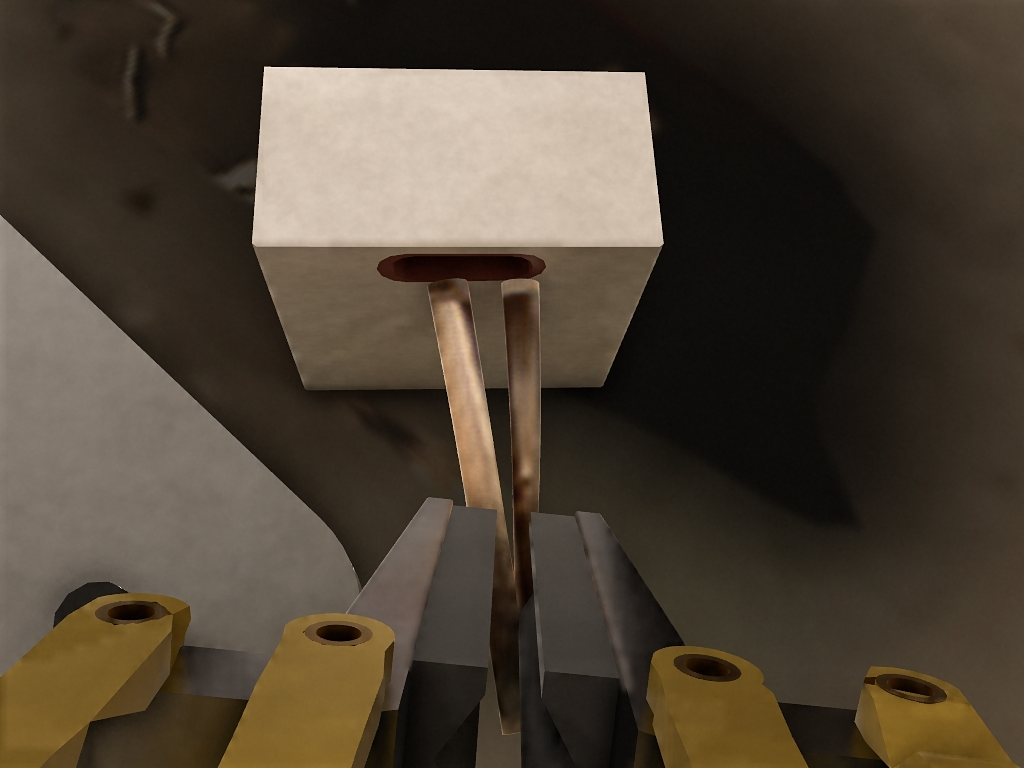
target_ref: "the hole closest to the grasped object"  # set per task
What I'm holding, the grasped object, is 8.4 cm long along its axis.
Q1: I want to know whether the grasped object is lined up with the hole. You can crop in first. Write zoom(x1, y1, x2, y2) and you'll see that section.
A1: zoom(250, 180, 810, 740)
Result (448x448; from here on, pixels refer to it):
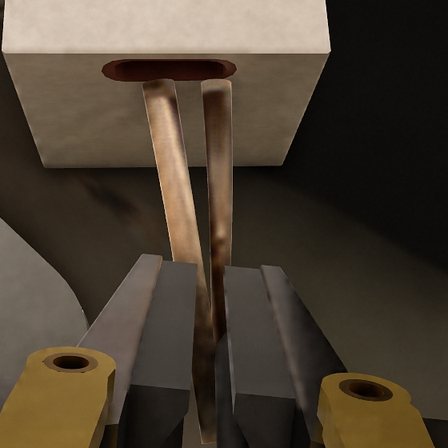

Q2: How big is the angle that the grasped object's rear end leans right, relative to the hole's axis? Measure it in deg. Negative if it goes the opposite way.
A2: +3.8

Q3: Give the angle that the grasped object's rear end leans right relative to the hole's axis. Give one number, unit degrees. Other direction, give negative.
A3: +3.8

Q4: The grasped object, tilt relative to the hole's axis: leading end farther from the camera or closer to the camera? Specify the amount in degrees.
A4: Farther, 2.0 degrees

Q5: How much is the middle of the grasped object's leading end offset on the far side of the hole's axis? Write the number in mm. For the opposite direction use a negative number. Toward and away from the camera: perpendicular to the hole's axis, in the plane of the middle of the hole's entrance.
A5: +2.3

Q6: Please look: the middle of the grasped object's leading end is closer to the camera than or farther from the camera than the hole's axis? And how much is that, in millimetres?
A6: Farther, 2.3 mm

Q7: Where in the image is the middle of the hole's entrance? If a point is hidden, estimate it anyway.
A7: x=169, y=70

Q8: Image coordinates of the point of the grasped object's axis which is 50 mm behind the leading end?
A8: x=207, y=277

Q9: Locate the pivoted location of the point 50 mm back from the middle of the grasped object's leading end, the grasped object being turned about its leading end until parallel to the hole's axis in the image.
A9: x=192, y=280
